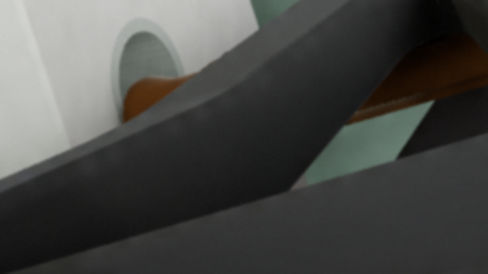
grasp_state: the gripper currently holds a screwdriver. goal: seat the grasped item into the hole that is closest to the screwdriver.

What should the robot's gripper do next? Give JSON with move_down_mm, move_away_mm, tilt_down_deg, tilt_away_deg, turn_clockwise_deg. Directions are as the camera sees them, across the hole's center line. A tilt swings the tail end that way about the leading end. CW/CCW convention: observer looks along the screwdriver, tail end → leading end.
{"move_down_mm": -3.9, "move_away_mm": 3.8, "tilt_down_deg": 5, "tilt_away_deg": 0, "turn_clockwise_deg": 0}
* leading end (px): x=149, y=129
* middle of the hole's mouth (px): x=151, y=87
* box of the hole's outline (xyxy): [119, 31, 181, 144]
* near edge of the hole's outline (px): x=120, y=92
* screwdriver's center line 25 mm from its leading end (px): x=384, y=56
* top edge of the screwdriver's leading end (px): x=136, y=79
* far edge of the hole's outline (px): x=180, y=82
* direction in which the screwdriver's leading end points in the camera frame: [-0.87, 0.33, 0.37]
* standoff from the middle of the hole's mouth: 0.1 cm
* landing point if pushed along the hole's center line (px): x=137, y=131
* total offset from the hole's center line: 0.5 cm
